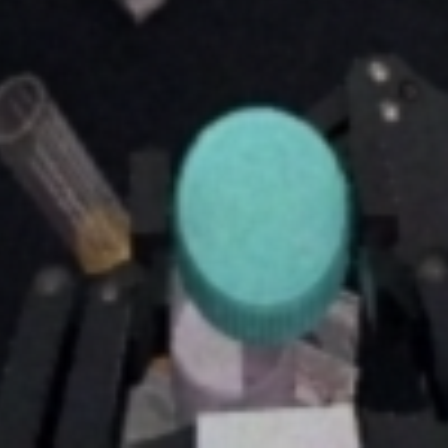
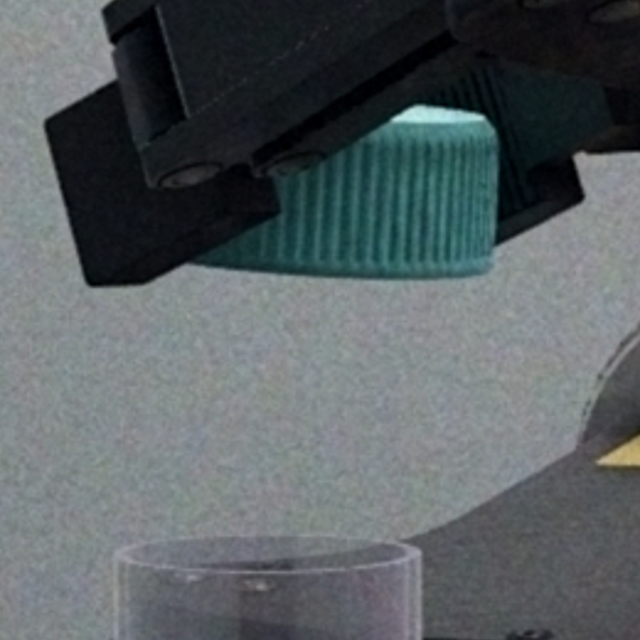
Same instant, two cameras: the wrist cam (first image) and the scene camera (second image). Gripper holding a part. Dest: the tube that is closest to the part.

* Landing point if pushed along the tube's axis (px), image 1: [260, 300]
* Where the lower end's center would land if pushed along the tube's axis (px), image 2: [307, 544]
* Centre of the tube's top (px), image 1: [230, 308]
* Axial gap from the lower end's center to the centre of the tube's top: 26.5 mm
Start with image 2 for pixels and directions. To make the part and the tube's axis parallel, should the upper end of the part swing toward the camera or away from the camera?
Away
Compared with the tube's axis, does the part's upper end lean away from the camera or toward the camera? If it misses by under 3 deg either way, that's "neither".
Toward
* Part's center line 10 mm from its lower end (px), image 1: [261, 208]
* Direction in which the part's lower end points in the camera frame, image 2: [-0.06, 0.99, 0.15]
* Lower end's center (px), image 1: [260, 231]
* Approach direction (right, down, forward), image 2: [0.01, 1.00, 0.08]
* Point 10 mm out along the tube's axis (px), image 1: [229, 283]
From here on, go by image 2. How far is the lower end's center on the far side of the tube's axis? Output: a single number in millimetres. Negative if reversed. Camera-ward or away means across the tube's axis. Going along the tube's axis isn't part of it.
5.4
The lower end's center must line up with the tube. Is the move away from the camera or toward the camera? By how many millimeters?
Toward, 5.4 mm
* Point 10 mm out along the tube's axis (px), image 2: [266, 441]
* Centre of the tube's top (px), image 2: [266, 551]
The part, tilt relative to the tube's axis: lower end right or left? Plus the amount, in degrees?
Left, 4 deg
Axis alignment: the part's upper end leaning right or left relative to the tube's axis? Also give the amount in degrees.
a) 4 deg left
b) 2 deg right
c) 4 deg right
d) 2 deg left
c
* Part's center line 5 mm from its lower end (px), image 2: [310, 203]
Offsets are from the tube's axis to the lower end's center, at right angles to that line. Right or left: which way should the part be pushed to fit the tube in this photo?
It should be pushed to the left.
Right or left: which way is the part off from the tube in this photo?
It's off to the right.
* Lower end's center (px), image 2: [306, 257]
